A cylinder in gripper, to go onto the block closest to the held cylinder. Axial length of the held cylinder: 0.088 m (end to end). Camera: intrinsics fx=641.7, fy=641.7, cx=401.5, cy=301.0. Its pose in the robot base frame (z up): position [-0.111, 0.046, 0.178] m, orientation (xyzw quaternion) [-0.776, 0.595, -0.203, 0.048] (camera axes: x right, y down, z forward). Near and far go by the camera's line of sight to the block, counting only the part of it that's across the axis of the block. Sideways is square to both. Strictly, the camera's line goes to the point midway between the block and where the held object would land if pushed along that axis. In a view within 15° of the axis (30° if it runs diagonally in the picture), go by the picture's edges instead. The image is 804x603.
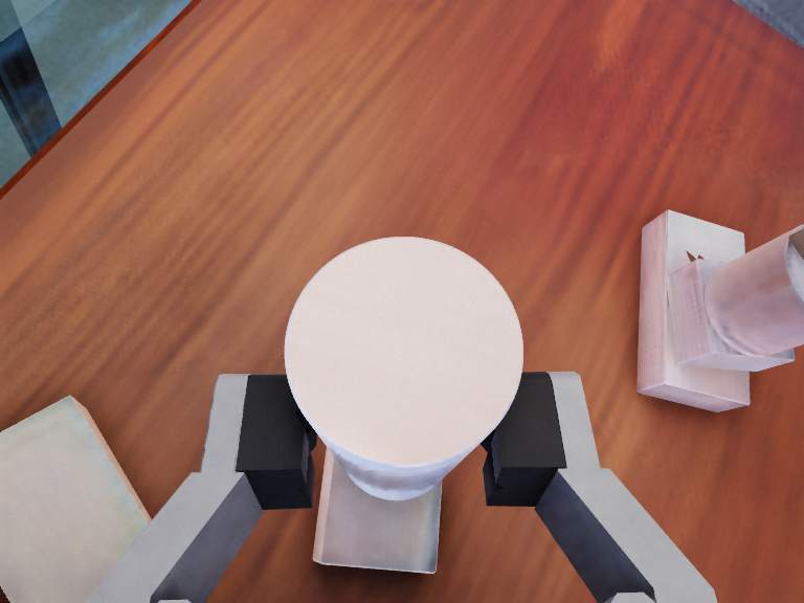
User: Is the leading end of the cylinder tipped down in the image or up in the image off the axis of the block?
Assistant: down
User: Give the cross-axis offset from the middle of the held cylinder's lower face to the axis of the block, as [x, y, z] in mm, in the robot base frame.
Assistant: [-0.6, 0.4, 0.0]
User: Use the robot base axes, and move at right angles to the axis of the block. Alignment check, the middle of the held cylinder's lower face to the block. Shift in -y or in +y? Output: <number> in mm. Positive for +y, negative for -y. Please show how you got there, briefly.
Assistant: Move down in the image ≈ 0.2 mm, along [-0.78, -0.62, 0.00]
Move away from the camera ≈ -0.6 mm, along [0.62, -0.78, 0.00]
y: 0.2 × -0.62 + -0.6 × -0.78 = 0.3 mm
Final answer: 0.3
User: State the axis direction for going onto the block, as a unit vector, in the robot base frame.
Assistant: [0.00, 0.00, -1.00]
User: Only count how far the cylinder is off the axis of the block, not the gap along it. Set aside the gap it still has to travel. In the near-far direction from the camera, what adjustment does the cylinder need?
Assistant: Move it nearer the camera.
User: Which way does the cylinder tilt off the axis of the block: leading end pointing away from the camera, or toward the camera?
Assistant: away
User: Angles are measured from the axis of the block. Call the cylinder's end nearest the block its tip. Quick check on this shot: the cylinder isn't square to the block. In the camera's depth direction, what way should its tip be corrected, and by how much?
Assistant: Toward the camera, 12°
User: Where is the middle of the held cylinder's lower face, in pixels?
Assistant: (396, 439)
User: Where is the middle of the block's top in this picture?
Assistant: (391, 442)
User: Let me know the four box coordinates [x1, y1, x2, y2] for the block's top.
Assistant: [319, 322, 452, 574]
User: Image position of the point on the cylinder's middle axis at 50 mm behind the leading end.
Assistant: (399, 402)
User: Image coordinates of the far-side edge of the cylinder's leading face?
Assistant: (448, 412)
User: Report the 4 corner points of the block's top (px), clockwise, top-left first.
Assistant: (349, 322), (452, 339), (437, 574), (319, 564)
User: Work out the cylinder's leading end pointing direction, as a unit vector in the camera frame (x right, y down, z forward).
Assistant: [-0.02, 0.34, 0.94]
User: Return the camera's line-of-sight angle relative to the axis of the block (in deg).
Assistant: 16°
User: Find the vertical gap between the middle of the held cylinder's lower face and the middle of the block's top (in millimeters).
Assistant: 3.7 mm
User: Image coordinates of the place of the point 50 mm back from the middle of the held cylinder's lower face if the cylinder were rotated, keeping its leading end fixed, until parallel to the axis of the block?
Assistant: (465, 406)
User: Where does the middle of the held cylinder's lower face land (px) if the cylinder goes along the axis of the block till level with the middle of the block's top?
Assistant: (392, 440)
